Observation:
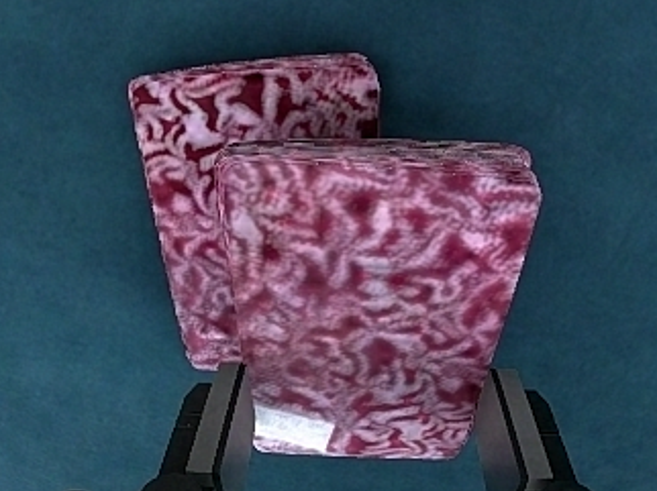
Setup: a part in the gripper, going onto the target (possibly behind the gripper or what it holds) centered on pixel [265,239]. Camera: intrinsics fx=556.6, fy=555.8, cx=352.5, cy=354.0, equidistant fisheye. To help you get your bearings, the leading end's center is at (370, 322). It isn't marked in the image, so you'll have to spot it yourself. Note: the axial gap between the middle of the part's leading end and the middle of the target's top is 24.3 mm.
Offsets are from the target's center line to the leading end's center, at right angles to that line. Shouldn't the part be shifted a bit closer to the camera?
Yes
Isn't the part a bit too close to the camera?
No
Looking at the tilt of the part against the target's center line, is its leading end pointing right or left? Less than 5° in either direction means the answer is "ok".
ok
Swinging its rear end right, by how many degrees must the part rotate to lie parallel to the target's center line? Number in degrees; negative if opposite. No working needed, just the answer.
-1
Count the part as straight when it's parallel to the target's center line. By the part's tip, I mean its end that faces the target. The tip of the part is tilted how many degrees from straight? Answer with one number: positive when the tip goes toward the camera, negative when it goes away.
+7°
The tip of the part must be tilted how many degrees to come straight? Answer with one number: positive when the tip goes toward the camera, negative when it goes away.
-7°
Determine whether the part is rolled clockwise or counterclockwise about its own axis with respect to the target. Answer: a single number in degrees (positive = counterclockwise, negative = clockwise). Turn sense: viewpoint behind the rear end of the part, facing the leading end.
-1
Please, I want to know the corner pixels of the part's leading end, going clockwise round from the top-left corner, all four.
(211, 143), (533, 145), (469, 436), (266, 436)
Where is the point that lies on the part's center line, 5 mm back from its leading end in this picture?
(370, 337)
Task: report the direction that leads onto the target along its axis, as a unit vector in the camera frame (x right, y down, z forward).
[0.01, -0.63, 0.78]
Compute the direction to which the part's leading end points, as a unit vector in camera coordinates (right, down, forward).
[0.01, -0.72, 0.69]
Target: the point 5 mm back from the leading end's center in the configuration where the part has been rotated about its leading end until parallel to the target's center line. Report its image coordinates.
(370, 335)
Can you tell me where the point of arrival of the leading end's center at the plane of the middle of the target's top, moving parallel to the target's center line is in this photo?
(368, 267)
